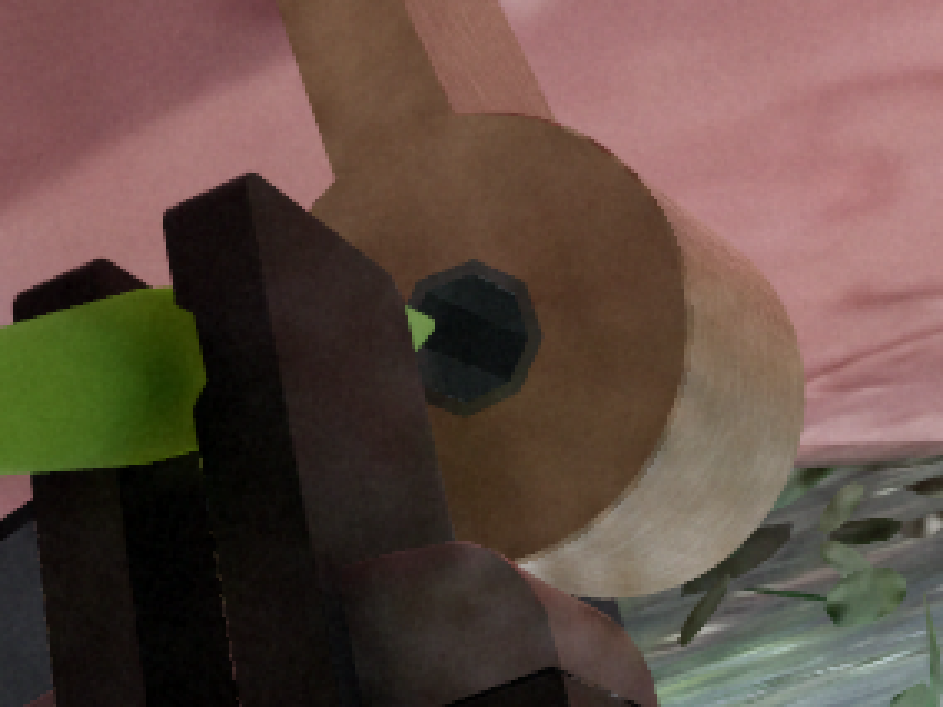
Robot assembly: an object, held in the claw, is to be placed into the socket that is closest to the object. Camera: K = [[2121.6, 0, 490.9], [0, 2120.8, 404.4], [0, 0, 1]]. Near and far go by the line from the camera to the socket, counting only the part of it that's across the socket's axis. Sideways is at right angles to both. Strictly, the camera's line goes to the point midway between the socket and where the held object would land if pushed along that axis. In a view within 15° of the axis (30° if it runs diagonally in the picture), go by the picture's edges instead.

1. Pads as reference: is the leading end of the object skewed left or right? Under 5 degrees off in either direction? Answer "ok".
ok

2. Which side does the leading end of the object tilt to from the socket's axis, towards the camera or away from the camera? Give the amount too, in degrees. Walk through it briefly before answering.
Leading end at [430, 324]
50 mm back along its center line: [200, 368]
If it were straight, that would be at [138, 197]
The difference has a component of 111.1 px towards the camera
At about 12.41 px/mm, that's 111.1 / 12.41 = 9.0 mm
Its rear end leans asin(9.0 / 50) = 10° that way, so its leading end points away from the camera
So: away, 10 degrees

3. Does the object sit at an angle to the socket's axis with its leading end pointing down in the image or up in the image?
up

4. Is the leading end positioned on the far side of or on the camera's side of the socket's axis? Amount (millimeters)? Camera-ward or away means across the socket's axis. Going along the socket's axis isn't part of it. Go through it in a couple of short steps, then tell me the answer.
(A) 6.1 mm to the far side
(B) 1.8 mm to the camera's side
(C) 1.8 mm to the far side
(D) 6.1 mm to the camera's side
Leading end at [430, 324], socket at [465, 338]
Gap along the axis ≈ 4.3 mm
Pushed straight in, it lands at [449, 332]
Its miss has a component of 17.3 px away from the camera
Scale that way ≈ 9.8 px/mm
Offset = 17.3 / 9.8 = 1.8 mm
So: C

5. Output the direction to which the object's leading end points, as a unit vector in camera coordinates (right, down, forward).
[0.29, -0.10, 0.95]

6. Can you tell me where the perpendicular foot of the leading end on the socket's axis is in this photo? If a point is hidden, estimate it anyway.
[447, 330]
